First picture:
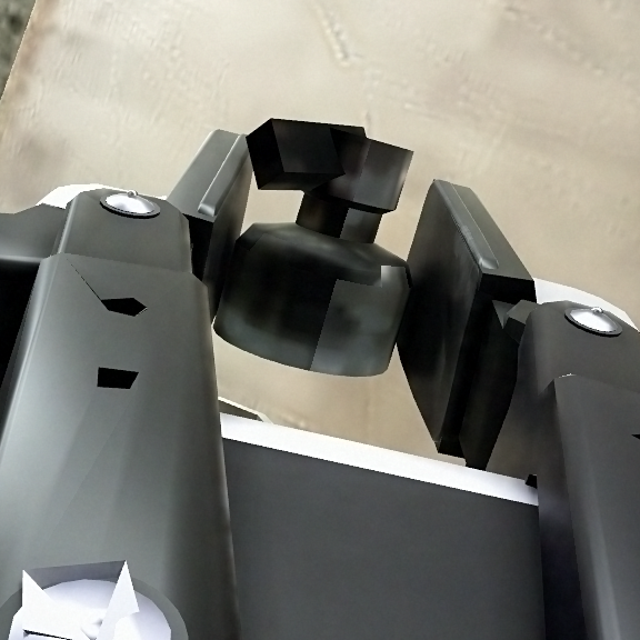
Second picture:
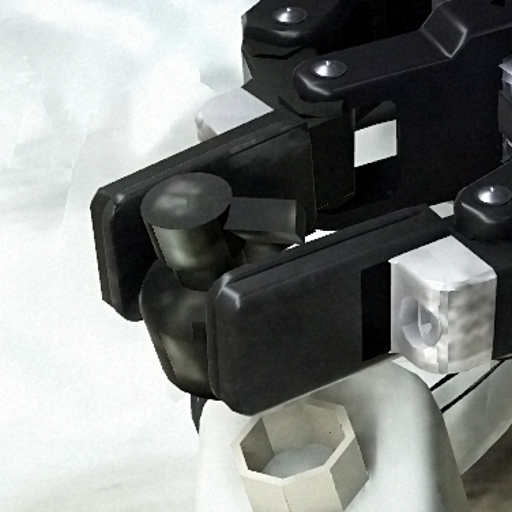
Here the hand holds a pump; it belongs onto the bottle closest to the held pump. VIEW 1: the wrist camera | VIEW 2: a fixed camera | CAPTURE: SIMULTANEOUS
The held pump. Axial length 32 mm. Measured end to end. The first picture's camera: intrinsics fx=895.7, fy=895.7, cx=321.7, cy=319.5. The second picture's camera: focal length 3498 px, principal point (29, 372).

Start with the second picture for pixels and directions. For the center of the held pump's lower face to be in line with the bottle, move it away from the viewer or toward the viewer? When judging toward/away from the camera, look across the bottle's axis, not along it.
toward
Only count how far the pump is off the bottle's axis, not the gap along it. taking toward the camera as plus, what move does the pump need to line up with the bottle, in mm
+8 mm
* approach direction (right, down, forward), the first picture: [-0.27, 0.94, 0.20]
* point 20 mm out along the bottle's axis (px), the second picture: (259, 344)
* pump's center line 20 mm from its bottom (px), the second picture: (205, 253)
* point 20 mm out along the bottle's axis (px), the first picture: (252, 284)
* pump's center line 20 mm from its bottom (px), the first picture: (341, 211)
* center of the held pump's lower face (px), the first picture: (300, 349)
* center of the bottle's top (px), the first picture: (216, 418)
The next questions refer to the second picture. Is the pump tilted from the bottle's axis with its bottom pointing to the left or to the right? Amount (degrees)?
1.2° right
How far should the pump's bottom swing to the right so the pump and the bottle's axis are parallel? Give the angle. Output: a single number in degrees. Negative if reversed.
-1.2
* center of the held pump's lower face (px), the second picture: (241, 351)
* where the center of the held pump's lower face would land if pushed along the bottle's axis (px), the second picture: (262, 413)
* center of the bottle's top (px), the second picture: (292, 440)
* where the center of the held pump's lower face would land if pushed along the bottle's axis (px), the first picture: (276, 434)
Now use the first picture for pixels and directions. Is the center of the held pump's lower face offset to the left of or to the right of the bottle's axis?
right
